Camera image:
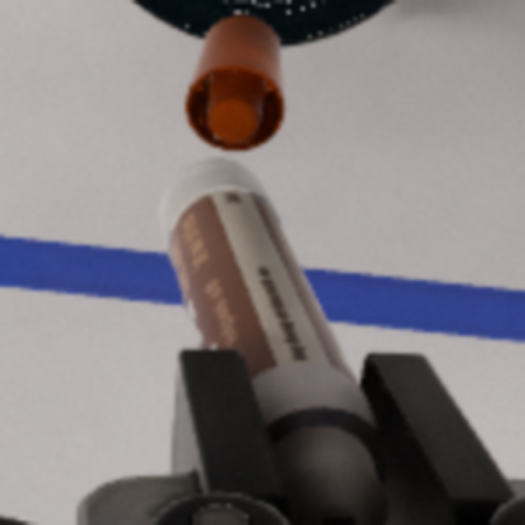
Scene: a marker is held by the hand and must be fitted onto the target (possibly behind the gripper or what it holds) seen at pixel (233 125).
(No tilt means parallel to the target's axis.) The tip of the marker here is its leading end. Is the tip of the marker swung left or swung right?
It's swung left.

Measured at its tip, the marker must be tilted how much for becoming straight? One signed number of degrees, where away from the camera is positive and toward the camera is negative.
-16.8°

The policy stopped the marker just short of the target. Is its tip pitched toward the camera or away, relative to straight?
Its tip is pitched away from the camera.

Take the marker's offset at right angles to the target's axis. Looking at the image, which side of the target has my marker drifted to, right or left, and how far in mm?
Left, 2 mm

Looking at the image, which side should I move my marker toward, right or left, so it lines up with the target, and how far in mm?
Right, 2 mm
